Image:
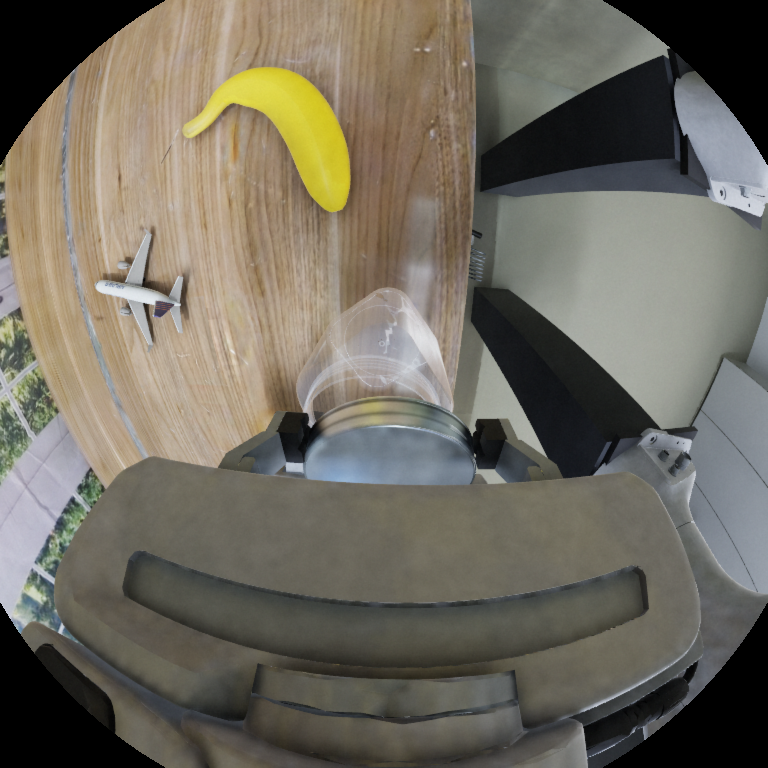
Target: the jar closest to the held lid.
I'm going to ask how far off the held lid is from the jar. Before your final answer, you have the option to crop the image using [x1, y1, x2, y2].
[220, 290, 510, 580]
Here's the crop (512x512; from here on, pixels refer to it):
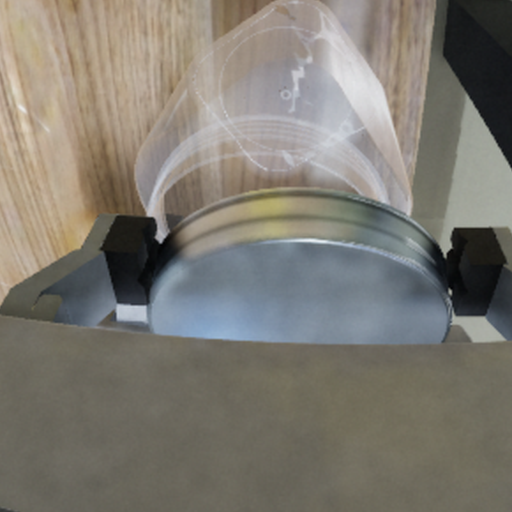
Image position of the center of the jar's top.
[264, 260]
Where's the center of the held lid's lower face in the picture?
[299, 292]
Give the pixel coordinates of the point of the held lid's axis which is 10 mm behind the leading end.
[299, 322]
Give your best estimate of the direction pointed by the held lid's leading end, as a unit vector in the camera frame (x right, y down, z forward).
[0.03, -0.66, 0.75]
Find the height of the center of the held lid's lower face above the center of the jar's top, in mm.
13
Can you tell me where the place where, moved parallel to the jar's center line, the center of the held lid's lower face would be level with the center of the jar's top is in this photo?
[301, 262]
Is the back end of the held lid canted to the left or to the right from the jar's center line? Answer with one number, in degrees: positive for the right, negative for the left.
2
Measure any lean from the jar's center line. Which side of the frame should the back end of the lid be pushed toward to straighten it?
Left
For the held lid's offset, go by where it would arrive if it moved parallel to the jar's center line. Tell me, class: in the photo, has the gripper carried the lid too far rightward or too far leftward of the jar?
It has carried it too far rightward.
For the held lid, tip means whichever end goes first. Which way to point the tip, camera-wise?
Away from the camera.
